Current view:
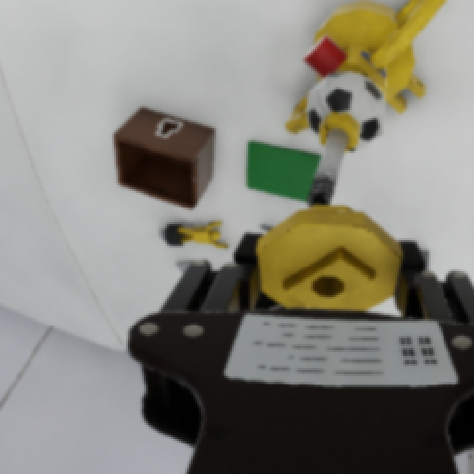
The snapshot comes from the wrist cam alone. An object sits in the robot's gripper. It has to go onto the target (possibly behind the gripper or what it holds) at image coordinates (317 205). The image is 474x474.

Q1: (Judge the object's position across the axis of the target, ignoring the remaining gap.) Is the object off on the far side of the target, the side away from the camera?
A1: No
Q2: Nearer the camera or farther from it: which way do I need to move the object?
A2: Farther from it.
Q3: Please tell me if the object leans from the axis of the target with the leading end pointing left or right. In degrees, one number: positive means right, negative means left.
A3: -9
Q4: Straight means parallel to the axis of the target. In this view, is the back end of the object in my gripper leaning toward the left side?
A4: No
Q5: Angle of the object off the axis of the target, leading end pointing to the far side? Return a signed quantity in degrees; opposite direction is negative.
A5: +2
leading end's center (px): [329, 232]
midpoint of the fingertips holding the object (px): [328, 262]
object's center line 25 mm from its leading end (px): [328, 283]
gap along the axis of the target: 17 mm
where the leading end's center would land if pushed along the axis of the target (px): [336, 204]
